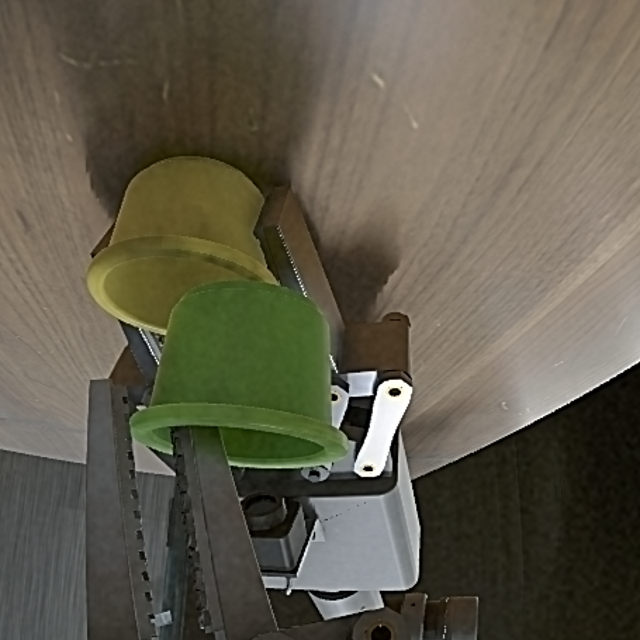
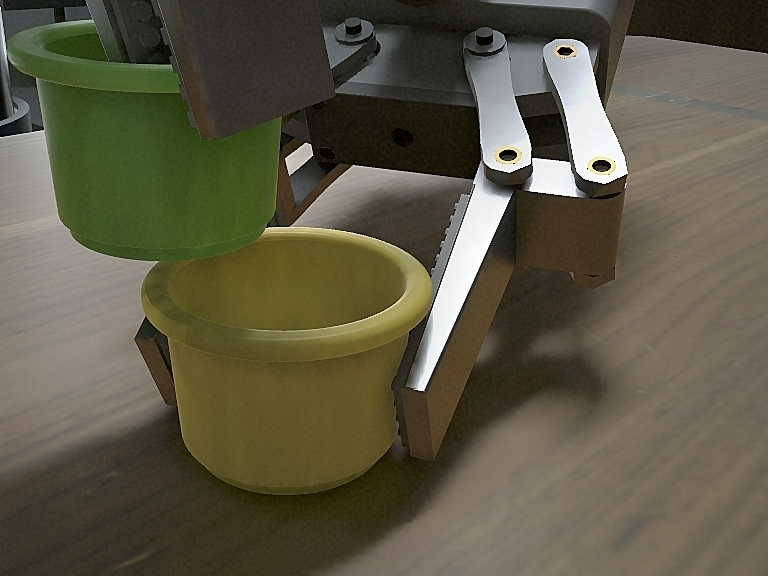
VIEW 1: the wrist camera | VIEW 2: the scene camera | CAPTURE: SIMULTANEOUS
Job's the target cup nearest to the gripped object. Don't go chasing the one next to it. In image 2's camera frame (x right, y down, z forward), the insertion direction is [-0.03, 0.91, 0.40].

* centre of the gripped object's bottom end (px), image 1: (250, 314)
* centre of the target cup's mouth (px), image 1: (181, 300)
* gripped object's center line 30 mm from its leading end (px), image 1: (239, 431)
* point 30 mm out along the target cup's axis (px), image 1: (168, 403)
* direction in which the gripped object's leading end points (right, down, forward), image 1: [0.09, -0.85, 0.52]
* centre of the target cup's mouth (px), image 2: (288, 276)
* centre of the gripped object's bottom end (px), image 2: (170, 224)
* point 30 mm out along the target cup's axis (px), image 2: (287, 120)
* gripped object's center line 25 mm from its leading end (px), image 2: (164, 93)
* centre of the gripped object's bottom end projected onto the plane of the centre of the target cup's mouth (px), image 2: (173, 265)
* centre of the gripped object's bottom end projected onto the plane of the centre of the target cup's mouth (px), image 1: (252, 285)
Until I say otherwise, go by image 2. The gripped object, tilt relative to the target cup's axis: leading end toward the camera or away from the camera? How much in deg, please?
away, 1°
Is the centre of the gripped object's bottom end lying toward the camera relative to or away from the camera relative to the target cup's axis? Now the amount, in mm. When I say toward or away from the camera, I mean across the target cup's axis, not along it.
away, 7.0 mm
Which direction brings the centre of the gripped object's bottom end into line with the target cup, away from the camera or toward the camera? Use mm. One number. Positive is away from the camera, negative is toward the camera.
-7.0
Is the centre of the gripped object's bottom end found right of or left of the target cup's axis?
left
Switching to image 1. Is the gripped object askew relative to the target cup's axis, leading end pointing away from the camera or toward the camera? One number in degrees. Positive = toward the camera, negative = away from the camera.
0
